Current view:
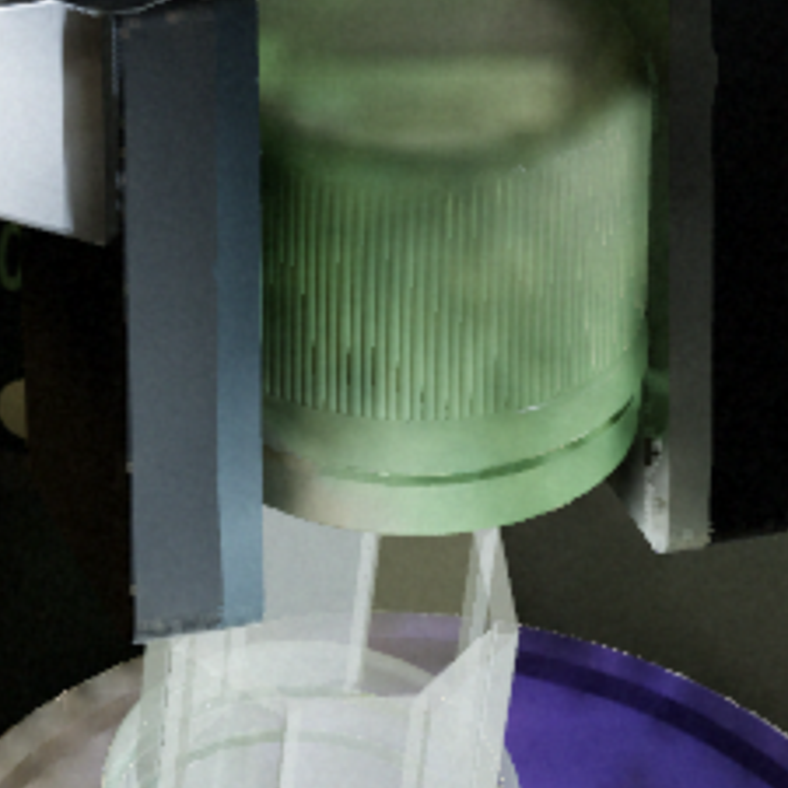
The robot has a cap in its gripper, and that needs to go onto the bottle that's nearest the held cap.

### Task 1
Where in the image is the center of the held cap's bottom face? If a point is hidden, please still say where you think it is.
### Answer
[409, 411]
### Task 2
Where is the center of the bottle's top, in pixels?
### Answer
[336, 585]
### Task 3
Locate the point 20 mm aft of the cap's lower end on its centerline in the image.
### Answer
[414, 92]
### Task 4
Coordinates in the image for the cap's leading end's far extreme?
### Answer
[428, 290]
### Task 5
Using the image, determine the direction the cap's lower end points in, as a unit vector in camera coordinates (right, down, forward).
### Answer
[-0.03, 0.81, 0.58]
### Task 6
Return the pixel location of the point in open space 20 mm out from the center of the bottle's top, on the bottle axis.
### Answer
[366, 335]
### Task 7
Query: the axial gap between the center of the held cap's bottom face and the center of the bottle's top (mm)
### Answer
12.9 mm
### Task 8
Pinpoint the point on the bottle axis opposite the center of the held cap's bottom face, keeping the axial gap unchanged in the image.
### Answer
[355, 425]
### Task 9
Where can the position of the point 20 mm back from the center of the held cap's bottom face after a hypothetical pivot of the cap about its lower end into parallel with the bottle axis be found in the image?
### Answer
[442, 150]
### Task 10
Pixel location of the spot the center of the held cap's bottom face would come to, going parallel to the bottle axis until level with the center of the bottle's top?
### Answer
[389, 571]
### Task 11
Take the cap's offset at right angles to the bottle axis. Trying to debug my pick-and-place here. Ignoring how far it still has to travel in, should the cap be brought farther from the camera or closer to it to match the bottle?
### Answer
Closer
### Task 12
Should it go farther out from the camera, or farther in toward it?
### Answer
Farther in toward the camera, 1.6 mm.
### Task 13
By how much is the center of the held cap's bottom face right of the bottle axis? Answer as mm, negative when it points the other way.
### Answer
+2.8
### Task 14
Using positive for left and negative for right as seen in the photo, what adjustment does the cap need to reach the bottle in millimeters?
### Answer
+2.8 mm
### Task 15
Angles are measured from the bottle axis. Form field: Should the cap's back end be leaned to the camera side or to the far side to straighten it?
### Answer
The back end should be leaned 14° to the camera side.
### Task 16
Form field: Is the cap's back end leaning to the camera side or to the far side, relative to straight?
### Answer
The back end leans 14° to the far side.
